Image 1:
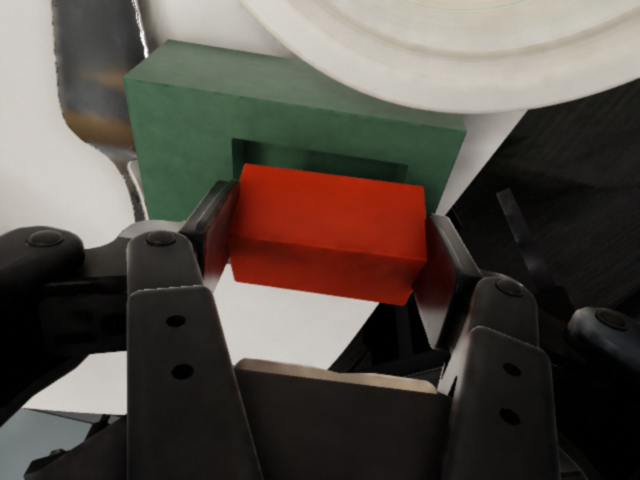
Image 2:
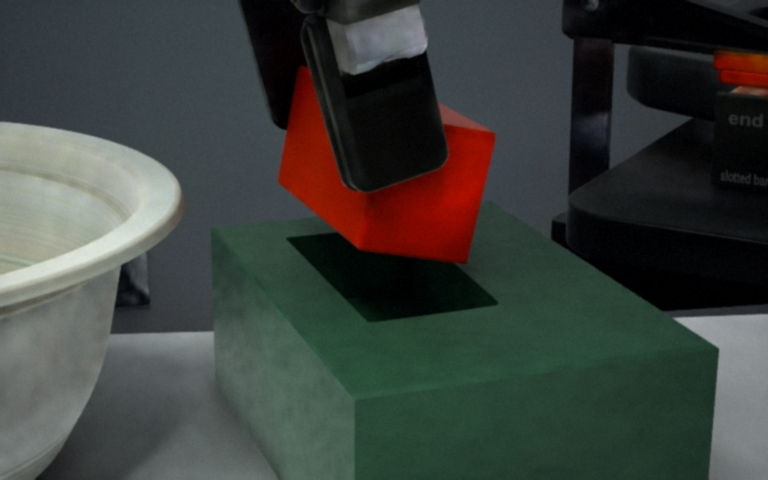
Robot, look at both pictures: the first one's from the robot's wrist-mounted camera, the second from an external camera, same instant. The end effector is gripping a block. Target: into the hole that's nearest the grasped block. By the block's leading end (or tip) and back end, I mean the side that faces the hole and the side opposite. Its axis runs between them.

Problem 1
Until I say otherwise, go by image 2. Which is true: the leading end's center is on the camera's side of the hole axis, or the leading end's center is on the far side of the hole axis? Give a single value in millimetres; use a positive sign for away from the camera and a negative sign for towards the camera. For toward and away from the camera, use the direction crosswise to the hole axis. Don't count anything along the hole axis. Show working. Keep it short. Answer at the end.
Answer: Image 2: leading end at [371, 223], hole at [391, 269]
Image 1: leading end at [330, 202], hole at [315, 190]
Let g be the gap along the axis, d the offset away from image 2's camera, and s the offset to the right in image 2
s ≈ -4.6 mm
In image 2 it looks 10.4 mm out along the axis: 0.95 g + 0.32 d = 10.4
In image 1 it looks 5.7 mm across the axis (right is positive): 0.94 d - 0.33 s = 5.7
Solving: g = 9.4 mm, d = 4.4 mm
Answer: 4.4
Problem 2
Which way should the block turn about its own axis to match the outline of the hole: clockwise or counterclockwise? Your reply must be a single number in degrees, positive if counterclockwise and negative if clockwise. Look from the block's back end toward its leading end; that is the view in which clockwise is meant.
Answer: -1
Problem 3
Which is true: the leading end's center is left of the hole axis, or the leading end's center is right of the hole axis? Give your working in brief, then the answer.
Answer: Leading end at [371, 223], hole at [391, 269]
Gap along the axis ≈ 9.5 mm
Pushed straight in, it lands at [371, 262]
Its miss has a component of 20.2 px left
Scale that way ≈ 4.35 px/mm
Offset = 20.2 / 4.35 = 4.6 mm
Answer: left
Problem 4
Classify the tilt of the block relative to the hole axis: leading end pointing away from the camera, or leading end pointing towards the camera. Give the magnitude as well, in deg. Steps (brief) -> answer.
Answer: If it were straight, the block would be seen about 73° from end-on
It's seen about 78° from end-on
Its back end leans 78 - 73 = 5° away from the camera, so its leading end points towards the camera
Answer: towards, 5°
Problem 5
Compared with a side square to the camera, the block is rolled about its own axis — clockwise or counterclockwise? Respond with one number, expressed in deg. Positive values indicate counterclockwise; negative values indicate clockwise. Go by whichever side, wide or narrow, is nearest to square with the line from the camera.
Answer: 24
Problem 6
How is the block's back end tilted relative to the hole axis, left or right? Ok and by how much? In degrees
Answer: right, 12°
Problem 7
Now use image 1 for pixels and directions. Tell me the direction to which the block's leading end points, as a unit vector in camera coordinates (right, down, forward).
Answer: [0.10, -0.81, 0.58]
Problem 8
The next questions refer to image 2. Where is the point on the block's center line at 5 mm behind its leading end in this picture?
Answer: [376, 202]
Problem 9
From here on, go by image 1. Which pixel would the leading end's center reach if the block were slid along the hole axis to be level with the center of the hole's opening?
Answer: [331, 186]
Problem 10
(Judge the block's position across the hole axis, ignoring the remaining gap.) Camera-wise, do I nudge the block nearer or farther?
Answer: farther
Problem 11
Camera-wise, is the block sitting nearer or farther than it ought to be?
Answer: nearer
